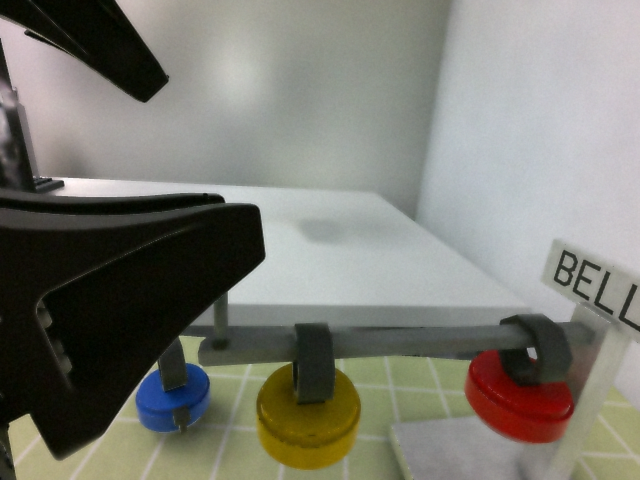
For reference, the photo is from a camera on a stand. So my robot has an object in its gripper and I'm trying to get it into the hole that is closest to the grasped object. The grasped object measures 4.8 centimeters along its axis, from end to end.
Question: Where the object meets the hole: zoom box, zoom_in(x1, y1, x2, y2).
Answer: zoom_in(170, 280, 270, 380)
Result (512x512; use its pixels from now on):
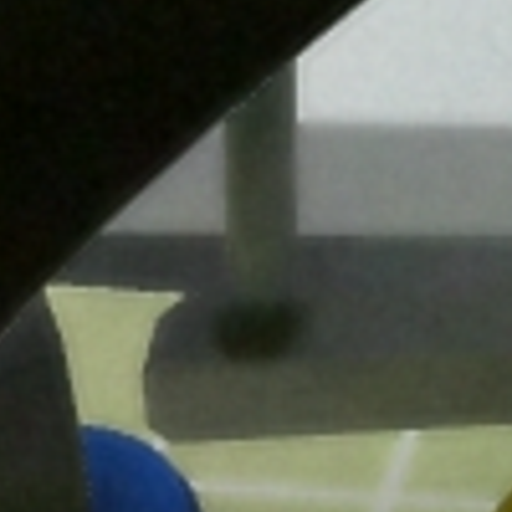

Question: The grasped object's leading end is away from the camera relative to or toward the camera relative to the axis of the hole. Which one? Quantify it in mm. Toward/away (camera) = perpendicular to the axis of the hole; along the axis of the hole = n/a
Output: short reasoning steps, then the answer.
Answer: Bottom at (263, 303), hole at (256, 328)
Gap along the axis ≈ 2.0 mm
Pushed straight in, it lands at (264, 325)
Its miss has a component of 2.0 px away from the camera
Scale that way ≈ 8.13 px/mm
Offset = 2.0 / 8.13 = 0.2 mm
=> Away, 0.2 mm

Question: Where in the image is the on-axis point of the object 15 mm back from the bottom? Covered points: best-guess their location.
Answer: (260, 125)

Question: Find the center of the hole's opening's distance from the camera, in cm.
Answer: 14.7 cm

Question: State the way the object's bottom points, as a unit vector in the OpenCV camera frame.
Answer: [-0.06, 0.96, 0.27]

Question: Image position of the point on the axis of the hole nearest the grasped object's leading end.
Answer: (254, 306)
